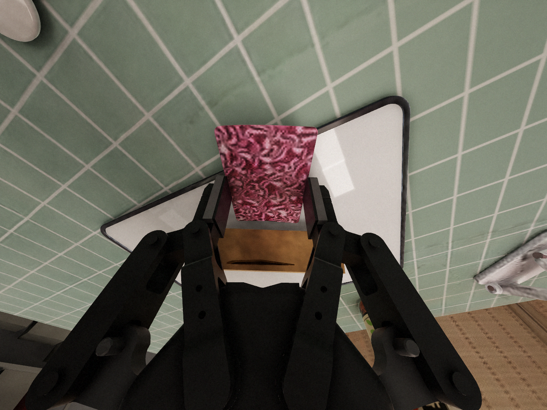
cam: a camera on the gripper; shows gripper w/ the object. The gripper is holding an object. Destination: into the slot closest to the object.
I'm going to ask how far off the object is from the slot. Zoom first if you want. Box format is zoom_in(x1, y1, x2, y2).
zoom_in(150, 50, 390, 290)
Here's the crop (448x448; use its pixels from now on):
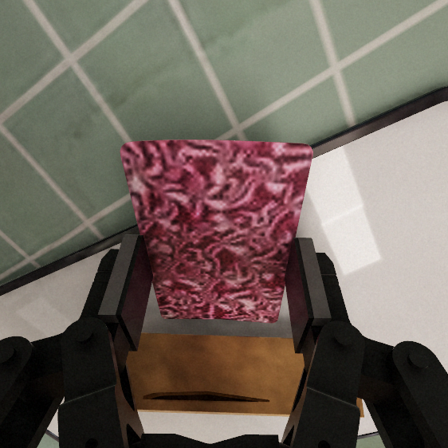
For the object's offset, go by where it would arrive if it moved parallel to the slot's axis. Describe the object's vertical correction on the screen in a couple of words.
Move it down
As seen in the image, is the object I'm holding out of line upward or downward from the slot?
upward
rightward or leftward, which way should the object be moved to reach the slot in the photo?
leftward
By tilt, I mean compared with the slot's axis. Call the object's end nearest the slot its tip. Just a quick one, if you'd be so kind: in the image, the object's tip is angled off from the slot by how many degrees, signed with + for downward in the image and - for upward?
+18.3°
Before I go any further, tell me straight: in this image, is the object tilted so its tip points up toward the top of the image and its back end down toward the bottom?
No
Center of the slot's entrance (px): [206, 395]
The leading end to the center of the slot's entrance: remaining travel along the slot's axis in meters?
Can't tell exactly from nearly end-on: about 0.0030 to 0.0190 m. A look from the side would settle it.
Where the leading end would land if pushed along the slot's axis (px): [219, 323]
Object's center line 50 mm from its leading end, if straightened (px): [218, 274]
